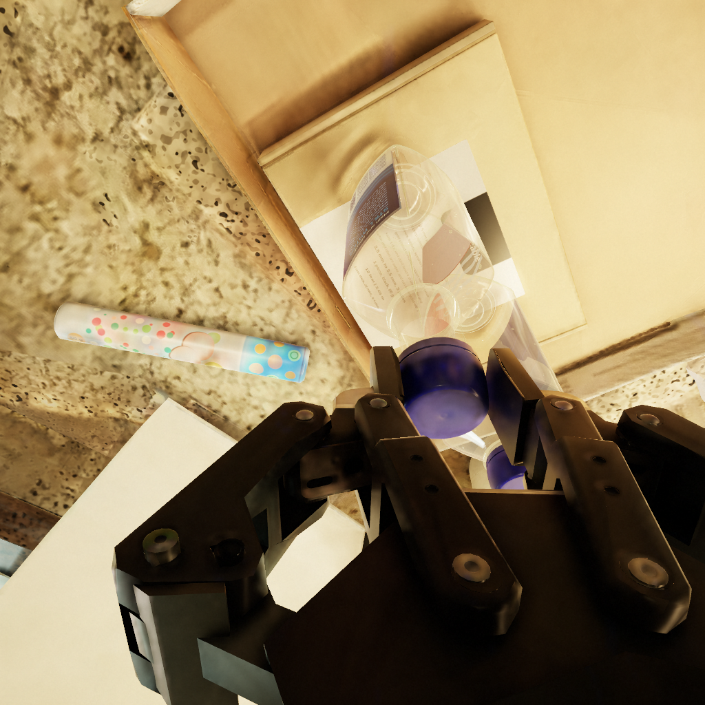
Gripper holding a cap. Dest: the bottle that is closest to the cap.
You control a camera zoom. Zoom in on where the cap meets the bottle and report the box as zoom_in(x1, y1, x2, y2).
zoom_in(330, 230, 570, 470)
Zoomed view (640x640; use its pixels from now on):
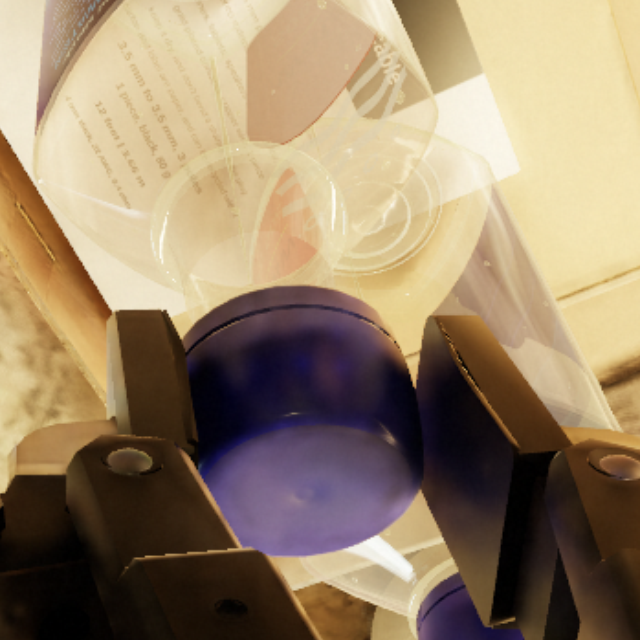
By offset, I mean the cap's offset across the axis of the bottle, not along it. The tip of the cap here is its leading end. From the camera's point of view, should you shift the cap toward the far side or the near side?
The far side
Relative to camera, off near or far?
Near
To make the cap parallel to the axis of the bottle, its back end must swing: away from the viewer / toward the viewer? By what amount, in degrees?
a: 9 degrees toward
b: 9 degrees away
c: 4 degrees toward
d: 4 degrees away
a
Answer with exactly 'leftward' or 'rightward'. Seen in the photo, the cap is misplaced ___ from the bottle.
rightward
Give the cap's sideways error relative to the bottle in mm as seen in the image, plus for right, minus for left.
+1.6 mm
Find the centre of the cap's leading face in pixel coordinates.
(283, 363)
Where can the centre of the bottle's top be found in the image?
(259, 295)
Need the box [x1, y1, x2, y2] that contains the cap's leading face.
[170, 280, 398, 437]
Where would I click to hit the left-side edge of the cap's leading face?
(171, 381)
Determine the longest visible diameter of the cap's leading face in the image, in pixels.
229 px
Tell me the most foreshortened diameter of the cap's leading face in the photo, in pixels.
154 px
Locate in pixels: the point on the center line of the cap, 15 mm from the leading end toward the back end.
(297, 451)
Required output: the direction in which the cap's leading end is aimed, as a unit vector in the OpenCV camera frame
[0.00, -0.70, 0.71]
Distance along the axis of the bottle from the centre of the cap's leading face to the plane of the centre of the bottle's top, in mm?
27.1 mm
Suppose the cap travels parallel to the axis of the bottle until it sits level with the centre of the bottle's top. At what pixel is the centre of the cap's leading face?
(262, 253)
